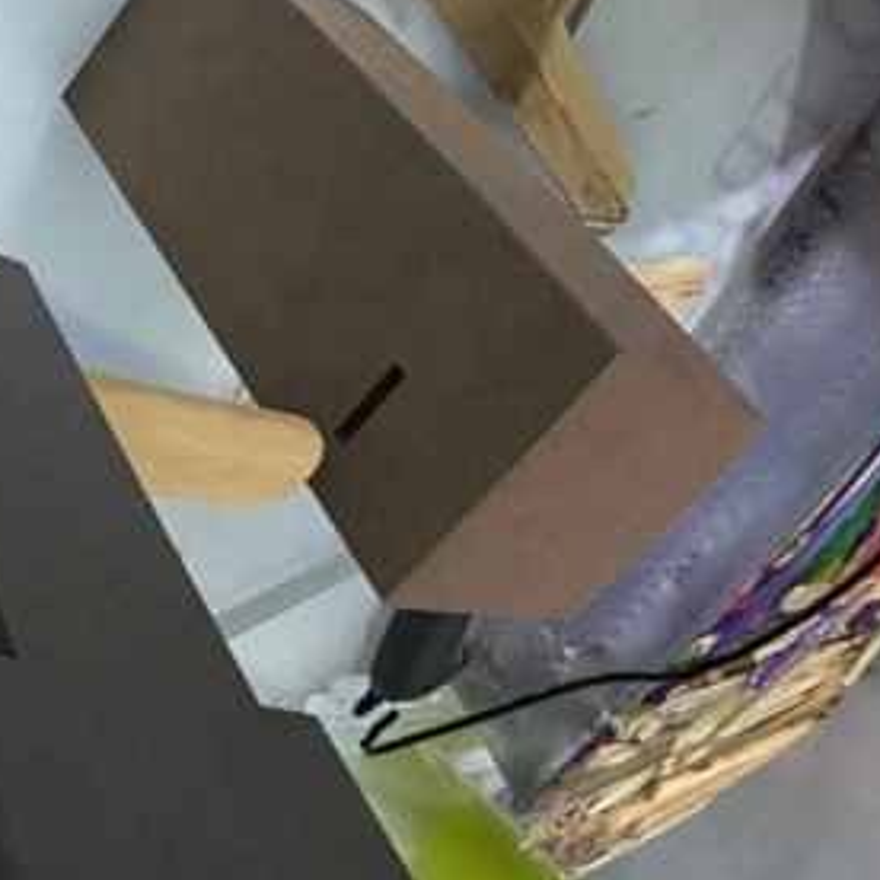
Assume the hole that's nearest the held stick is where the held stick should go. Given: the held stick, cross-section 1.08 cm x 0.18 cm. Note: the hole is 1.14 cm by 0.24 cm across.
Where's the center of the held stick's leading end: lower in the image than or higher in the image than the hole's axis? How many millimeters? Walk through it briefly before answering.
Leading end at (307, 469), hole at (369, 404)
Gap along the axis ≈ 15.8 mm
Pushed straight in, it lands at (400, 488)
Its miss has a component of 73.9 px down in the image
Scale that way ≈ 8.93 px/mm
Offset = 73.9 / 8.93 = 8.3 mm
Answer: 8.3 mm lower
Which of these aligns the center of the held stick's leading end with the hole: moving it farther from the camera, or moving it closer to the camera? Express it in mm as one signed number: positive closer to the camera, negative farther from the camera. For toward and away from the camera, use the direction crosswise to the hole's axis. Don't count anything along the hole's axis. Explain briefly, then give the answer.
Leading end at (307, 469), hole at (369, 404)
Gap along the axis ≈ 15.8 mm
Pushed straight in, it lands at (400, 488)
Its miss has a component of 50.9 px closer to the camera
Scale that way ≈ 6.98 px/mm
Offset = 50.9 / 6.98 = 7.3 mm
Answer: -7.3
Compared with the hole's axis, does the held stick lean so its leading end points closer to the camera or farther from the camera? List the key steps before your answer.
If it were straight, the held stick would be seen about 42° from end-on
It's seen about 40° from end-on
Its rear end leans 42 - 40 = 2° closer to the camera, so its leading end points farther from the camera
Answer: farther
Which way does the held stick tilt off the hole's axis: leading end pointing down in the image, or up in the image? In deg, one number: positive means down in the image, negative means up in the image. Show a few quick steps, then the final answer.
Leading end at (307, 469)
20 mm back along its center line: (164, 444)
If it were straight, that would be at (161, 438)
The difference has a component of 5.4 px down in the image
At about 11.21 px/mm, that's 5.4 / 11.21 = 0.5 mm
Its rear end leans asin(0.5 / 20) = 1° that way, so its leading end points up in the image
Answer: -1
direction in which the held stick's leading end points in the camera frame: [0.69, 0.16, 0.70]
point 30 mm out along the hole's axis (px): (178, 350)
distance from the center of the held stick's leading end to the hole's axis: 11.0 mm
